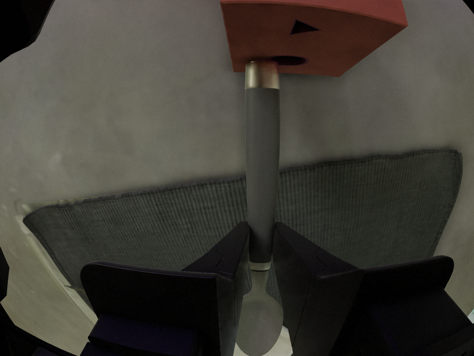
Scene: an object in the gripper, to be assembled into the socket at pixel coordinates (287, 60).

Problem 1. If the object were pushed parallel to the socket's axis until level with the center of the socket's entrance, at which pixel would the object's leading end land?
(261, 60)
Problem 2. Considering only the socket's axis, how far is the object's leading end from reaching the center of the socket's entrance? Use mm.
0.7 mm
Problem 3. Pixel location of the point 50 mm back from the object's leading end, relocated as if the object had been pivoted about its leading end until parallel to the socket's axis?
(262, 177)
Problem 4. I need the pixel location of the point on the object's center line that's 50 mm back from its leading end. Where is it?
(262, 175)
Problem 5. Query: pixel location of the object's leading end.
(261, 62)
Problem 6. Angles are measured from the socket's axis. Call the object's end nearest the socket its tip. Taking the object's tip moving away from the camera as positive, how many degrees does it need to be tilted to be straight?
4.4°
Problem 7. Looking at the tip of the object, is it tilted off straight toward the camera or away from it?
Toward
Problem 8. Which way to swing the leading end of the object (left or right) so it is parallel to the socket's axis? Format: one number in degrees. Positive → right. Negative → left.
-0.5
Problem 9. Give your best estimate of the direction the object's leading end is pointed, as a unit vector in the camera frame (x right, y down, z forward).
[-0.01, -0.98, -0.20]
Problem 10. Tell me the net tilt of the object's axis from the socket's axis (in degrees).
4.4 degrees
